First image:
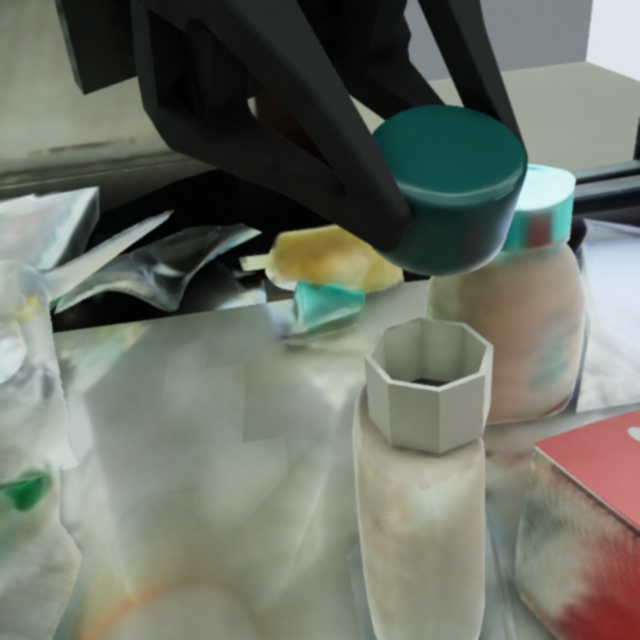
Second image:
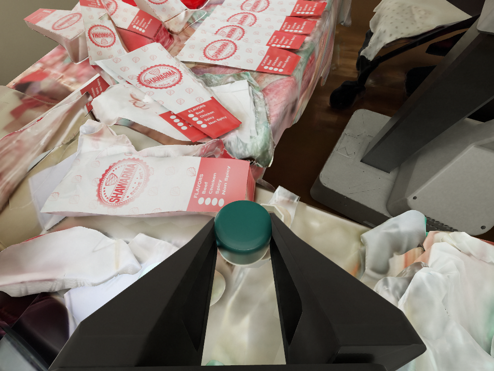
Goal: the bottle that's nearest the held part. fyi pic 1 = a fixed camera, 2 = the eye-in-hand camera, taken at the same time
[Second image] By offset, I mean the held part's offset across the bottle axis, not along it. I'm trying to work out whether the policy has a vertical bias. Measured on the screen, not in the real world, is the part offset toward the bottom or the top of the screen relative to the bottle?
Bottom
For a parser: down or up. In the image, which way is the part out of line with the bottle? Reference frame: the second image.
down
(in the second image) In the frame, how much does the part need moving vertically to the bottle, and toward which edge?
17 mm, toward the top edge
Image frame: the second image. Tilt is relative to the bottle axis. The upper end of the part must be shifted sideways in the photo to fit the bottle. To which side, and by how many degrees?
Left, 7°
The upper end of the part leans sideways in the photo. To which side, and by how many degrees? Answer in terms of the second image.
Right, 7°
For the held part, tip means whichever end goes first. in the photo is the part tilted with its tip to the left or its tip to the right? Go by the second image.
left
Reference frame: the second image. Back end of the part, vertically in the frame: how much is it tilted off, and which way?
21°, up
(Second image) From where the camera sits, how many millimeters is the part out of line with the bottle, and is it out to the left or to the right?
16 mm, to the left
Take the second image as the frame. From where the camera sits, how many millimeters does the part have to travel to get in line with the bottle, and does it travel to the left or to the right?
16 mm, to the right
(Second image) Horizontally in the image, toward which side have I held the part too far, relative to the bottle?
The left.
